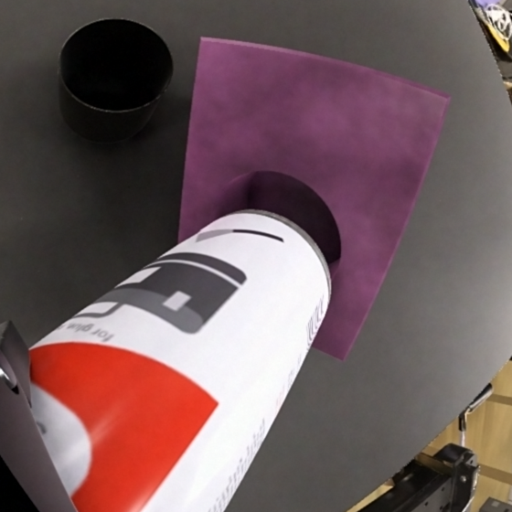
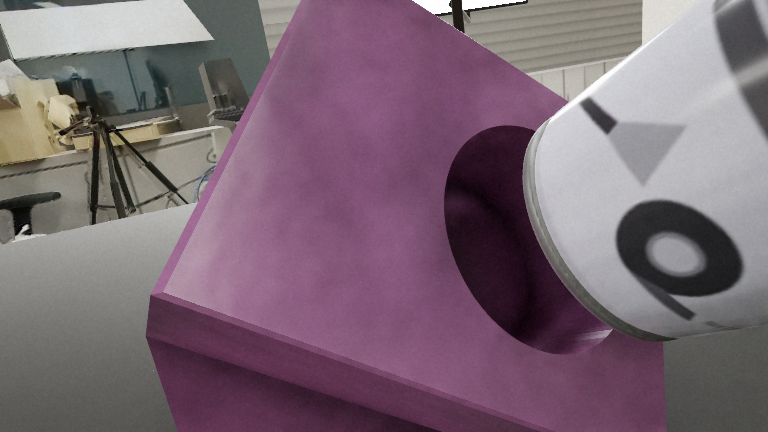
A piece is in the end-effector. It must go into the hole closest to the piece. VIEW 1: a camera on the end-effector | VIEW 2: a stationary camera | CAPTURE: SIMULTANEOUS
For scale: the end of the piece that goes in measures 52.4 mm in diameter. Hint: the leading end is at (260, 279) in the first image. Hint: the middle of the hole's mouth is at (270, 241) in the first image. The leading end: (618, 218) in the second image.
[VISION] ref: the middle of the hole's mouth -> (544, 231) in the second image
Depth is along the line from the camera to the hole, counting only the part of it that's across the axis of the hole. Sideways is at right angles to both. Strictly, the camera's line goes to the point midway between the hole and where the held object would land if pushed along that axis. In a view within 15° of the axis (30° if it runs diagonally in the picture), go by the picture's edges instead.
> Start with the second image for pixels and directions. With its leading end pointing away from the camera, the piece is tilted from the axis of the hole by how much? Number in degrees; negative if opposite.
+1

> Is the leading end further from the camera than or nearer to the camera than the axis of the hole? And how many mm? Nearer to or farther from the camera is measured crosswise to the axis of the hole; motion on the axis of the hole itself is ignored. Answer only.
9 mm further

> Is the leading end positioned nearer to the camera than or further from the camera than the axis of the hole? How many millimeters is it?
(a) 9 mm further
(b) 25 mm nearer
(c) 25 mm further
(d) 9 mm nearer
a

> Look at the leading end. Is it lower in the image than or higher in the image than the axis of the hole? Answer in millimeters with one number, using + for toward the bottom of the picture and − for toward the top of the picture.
+3

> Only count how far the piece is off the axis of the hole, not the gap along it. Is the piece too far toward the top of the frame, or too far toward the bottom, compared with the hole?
Too far toward the bottom

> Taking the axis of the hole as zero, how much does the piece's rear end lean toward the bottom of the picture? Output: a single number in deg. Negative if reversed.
-4

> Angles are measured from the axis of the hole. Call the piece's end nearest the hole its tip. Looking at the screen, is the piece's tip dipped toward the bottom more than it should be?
Yes

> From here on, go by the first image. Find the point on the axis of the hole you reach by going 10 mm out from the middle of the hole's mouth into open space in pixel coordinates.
(259, 252)

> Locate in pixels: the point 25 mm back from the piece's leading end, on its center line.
(229, 314)

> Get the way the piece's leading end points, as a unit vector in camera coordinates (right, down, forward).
[0.42, -0.43, 0.80]

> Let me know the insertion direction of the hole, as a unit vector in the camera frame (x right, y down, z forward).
[0.47, -0.45, 0.76]

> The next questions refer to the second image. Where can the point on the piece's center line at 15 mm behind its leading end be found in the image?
(684, 188)

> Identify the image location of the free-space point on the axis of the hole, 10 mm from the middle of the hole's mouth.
(579, 216)

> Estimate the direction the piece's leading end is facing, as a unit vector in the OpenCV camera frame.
[-0.41, 0.38, 0.83]

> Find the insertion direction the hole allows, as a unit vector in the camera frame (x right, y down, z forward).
[-0.44, 0.33, 0.83]

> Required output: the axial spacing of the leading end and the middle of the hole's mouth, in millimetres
12

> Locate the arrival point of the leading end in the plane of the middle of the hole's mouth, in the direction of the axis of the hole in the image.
(574, 234)

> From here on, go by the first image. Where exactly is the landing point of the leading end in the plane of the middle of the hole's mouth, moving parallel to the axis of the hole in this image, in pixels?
(273, 265)

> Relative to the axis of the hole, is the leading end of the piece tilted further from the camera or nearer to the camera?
Further

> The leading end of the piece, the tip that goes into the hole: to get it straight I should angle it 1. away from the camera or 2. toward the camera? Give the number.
2

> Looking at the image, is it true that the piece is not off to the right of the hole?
No

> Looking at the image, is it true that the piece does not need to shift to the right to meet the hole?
Yes
